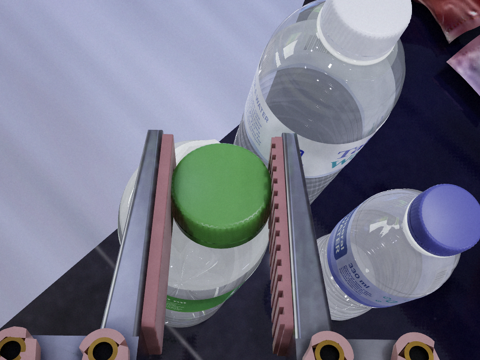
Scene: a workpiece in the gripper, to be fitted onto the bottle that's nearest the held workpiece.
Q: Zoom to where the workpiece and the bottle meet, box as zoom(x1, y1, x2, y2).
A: zoom(50, 80, 330, 360)
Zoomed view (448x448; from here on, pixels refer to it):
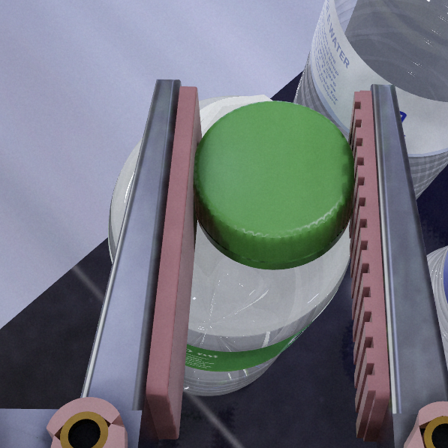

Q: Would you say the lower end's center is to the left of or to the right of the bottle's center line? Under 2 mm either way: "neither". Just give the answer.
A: right

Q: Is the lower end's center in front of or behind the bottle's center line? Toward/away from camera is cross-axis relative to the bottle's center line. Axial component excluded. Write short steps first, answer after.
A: Lower end at [273, 197], bottle at [251, 148]
Gap along the axis ≈ 8.7 mm
Pushed straight on, it lands at [269, 210]
Its miss has a component of 54.6 px toward the viewer
Scale that way ≈ 4.86 px/mm
Offset = 54.6 / 4.86 = 11.2 mm
Final answer: in front

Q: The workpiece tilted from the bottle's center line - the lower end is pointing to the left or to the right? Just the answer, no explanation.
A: right

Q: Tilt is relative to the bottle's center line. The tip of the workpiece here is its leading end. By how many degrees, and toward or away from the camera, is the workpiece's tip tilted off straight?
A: 11 degrees, toward the camera.

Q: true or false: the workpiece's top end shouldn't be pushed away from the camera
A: true
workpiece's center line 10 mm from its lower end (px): [274, 169]
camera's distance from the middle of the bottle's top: 17.2 cm
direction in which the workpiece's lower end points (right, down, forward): [-0.03, 0.53, 0.85]
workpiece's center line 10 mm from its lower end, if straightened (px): [279, 181]
